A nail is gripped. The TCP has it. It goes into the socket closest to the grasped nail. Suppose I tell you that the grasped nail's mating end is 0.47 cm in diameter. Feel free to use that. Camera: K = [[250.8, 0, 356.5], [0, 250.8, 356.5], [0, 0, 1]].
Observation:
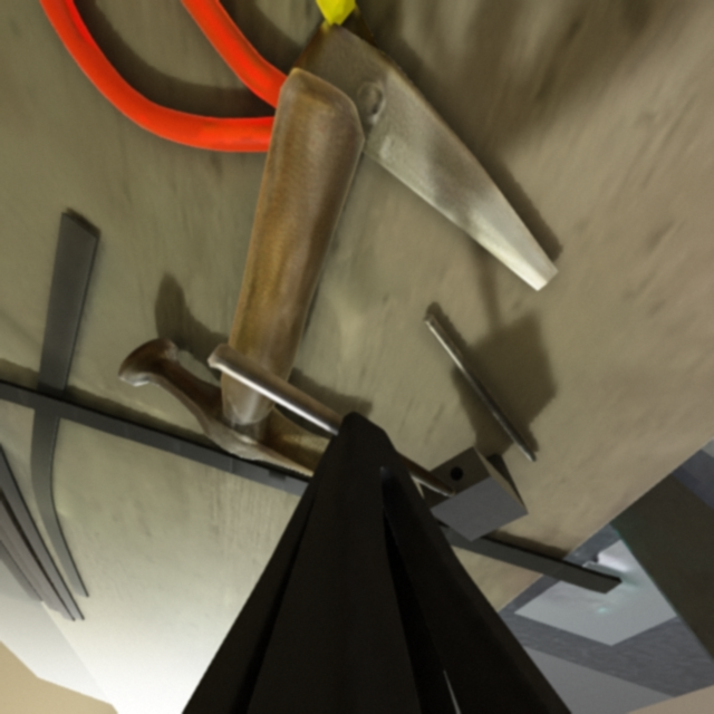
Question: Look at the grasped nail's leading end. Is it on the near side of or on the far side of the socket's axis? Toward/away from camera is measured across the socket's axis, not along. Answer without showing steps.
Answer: near side
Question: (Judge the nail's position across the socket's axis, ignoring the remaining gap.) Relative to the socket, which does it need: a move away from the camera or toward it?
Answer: away
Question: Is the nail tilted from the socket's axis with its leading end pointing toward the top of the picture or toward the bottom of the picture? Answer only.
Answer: up
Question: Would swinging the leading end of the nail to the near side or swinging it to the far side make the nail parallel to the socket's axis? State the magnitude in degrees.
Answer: 5° to the near side
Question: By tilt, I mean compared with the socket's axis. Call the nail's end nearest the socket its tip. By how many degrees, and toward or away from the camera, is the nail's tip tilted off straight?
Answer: 5 degrees, away from the camera.
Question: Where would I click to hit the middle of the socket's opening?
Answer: (456, 473)
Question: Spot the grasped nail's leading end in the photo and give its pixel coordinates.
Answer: (450, 491)
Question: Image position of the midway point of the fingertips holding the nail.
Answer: (359, 429)
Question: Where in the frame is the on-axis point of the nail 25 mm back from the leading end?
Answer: (414, 470)
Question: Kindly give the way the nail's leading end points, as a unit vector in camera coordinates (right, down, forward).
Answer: [0.66, 0.55, 0.50]
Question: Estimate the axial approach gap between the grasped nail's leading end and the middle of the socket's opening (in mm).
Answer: 1.0
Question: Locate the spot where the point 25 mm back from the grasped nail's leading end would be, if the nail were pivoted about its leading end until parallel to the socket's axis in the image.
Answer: (413, 461)
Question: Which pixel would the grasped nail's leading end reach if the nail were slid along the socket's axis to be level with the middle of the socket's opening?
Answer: (452, 492)
